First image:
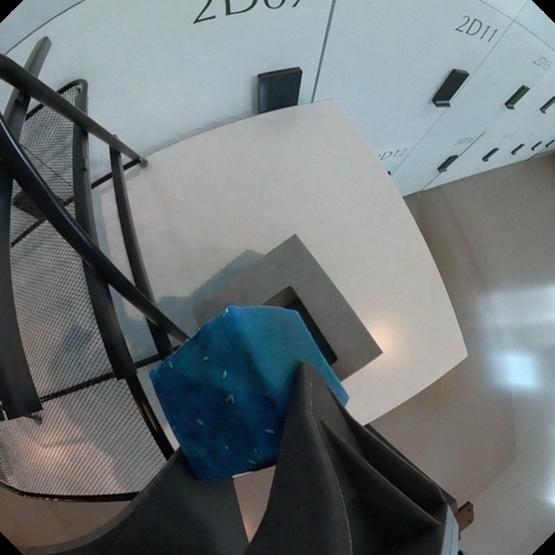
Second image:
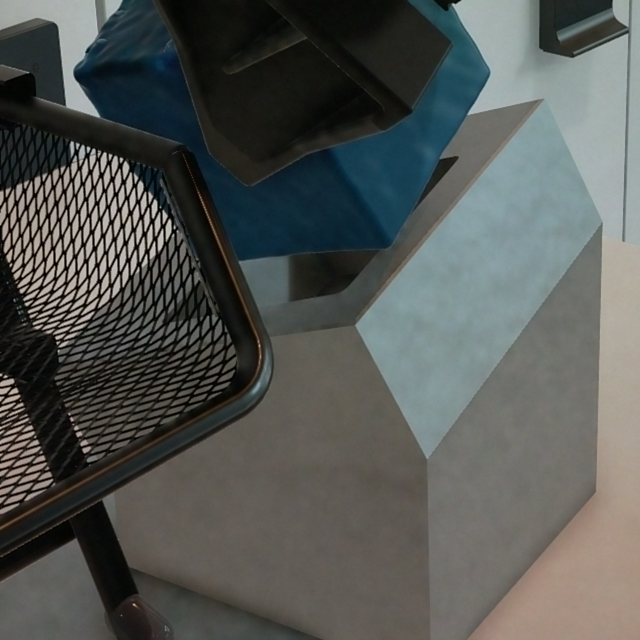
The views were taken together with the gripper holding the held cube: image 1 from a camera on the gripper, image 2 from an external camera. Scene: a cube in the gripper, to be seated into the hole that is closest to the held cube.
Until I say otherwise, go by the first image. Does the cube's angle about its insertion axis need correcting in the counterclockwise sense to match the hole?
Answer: Yes.

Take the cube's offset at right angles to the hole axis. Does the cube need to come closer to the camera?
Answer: No.

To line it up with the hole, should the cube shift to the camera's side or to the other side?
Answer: the other side

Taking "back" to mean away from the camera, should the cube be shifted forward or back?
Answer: back

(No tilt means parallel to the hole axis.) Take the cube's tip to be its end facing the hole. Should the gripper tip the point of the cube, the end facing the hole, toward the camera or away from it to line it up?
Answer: Away from it

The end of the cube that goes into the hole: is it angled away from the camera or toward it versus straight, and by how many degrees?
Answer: Toward the camera, 7°

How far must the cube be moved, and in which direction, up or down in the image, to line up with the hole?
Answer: 19.0 mm up

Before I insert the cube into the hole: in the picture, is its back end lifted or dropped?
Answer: Dropped

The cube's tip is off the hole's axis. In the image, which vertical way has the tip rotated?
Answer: Up
